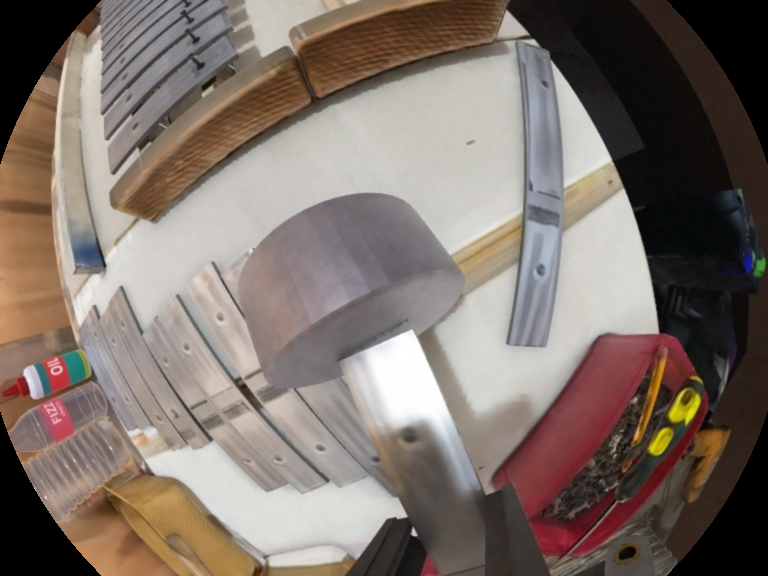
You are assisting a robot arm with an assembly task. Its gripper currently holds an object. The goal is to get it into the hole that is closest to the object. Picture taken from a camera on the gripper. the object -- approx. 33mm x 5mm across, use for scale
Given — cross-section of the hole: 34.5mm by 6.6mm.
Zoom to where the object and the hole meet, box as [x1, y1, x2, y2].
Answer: [220, 246, 550, 576]
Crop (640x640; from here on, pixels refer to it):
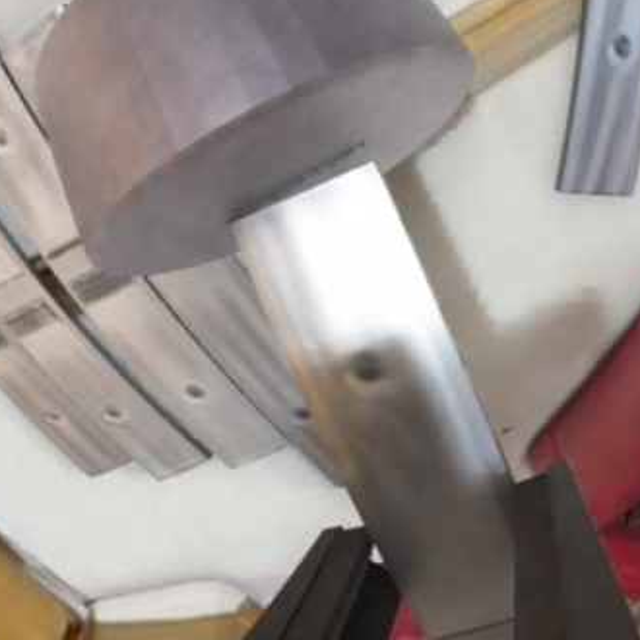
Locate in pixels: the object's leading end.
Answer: [302, 194]
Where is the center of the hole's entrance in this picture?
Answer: [295, 185]
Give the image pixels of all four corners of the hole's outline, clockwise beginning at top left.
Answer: [222, 223], [362, 139], [367, 145], [234, 224]
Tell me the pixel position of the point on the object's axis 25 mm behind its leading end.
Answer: [349, 306]
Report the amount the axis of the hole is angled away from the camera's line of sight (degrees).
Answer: 76
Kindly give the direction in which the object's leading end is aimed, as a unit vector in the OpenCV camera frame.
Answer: [-0.38, -0.88, 0.29]
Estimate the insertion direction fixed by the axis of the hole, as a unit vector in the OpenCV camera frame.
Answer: [-0.47, -0.80, 0.38]
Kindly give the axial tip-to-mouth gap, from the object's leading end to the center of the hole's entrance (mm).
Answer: 3
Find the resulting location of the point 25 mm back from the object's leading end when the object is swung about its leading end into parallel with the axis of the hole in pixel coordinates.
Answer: [362, 301]
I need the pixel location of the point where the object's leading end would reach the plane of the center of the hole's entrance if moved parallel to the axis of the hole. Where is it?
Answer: [295, 181]
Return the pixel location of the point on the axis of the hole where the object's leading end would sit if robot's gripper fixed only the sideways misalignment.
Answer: [302, 197]
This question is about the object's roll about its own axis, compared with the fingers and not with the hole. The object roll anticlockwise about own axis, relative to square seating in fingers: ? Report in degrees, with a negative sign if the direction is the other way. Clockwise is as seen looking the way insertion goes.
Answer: -5
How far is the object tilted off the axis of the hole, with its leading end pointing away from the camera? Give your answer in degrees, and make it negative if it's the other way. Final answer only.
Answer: -6
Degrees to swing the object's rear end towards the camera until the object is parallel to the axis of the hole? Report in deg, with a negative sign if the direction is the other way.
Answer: +6
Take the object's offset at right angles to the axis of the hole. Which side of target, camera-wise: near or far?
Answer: Near.
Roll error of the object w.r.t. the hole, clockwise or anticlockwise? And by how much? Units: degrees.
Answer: 1 degree anticlockwise
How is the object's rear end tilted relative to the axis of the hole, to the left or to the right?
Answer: Left
